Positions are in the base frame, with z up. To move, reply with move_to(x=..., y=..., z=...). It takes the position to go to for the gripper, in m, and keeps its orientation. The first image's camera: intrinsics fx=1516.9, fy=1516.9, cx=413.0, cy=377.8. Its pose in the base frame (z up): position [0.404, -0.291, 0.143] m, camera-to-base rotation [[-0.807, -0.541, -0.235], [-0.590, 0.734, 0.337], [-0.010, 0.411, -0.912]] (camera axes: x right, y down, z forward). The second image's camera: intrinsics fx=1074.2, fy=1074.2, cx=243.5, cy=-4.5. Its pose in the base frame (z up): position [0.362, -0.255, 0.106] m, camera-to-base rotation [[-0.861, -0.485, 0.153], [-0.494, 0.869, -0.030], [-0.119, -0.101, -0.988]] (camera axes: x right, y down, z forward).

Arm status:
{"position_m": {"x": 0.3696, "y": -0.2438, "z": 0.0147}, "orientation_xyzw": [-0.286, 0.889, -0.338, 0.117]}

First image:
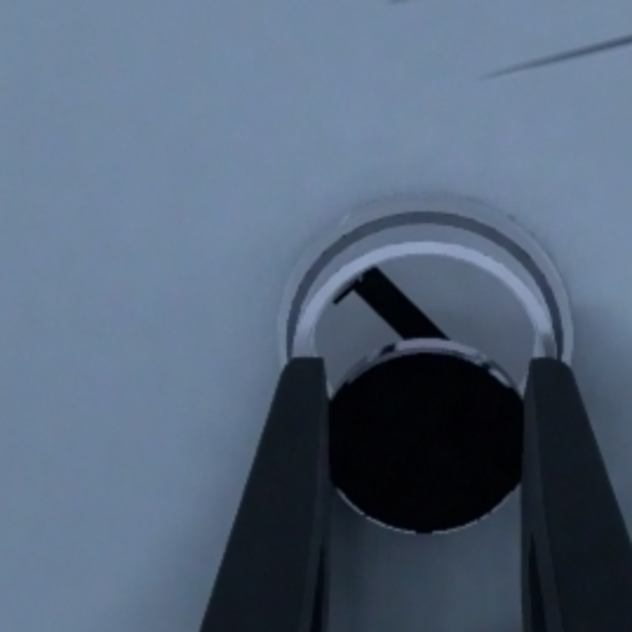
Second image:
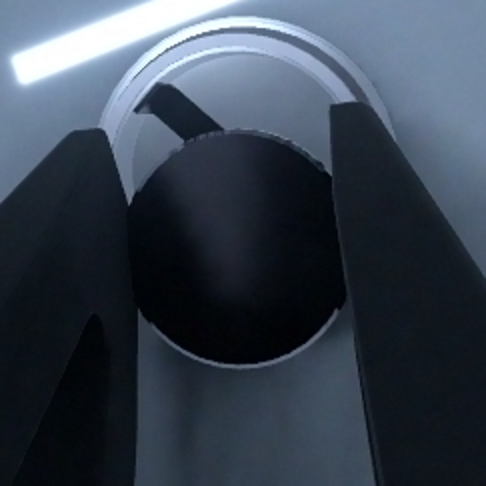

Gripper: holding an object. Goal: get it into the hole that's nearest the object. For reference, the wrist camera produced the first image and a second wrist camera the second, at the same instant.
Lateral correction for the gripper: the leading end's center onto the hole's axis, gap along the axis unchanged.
move_to(x=0.3732, y=-0.2484, z=0.0147)

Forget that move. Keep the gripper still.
move_to(x=0.3696, y=-0.2438, z=0.0147)
